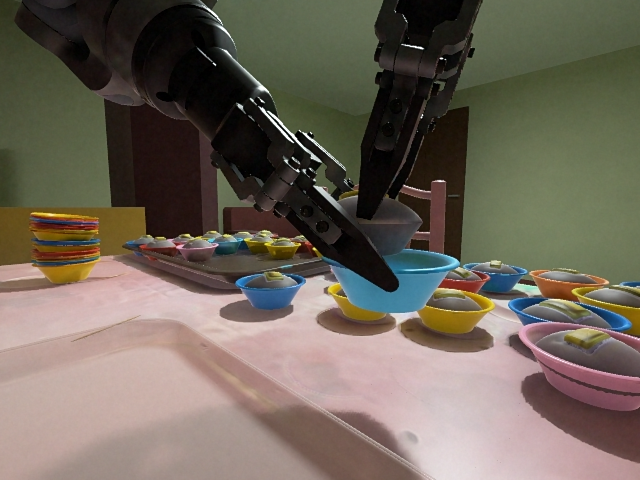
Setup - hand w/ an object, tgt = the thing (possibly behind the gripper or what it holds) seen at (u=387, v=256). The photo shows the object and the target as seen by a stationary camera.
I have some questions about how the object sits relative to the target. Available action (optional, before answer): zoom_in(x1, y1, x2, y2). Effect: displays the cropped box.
zoom_in(220, 100, 550, 430)
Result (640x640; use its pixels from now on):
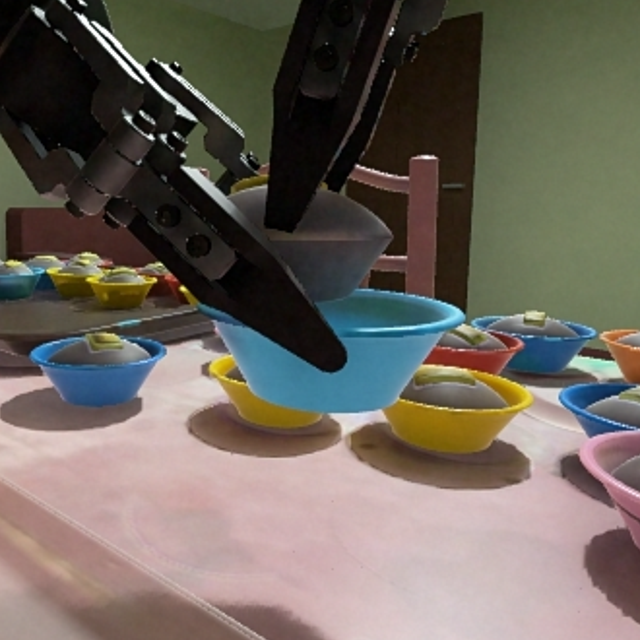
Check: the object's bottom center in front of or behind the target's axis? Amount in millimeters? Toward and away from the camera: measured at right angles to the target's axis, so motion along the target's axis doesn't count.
Can't tell exactly from this view: probably between 9.0 mm in front and 6.0 mm behind. A closer look or another angle would help.
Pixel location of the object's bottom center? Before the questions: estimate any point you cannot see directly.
(281, 294)
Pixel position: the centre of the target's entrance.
(324, 304)
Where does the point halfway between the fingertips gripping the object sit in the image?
(291, 237)
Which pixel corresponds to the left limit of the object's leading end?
(214, 291)
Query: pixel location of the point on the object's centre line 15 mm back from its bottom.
(283, 245)
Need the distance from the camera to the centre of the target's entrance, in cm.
18.4 cm
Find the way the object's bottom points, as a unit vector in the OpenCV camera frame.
[-0.01, 0.99, 0.11]
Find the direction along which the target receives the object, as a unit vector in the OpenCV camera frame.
[-0.01, 0.99, 0.11]
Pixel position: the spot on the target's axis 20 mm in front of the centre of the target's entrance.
(327, 237)
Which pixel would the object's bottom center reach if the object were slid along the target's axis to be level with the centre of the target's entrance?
(281, 301)
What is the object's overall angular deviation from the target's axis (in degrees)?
0°
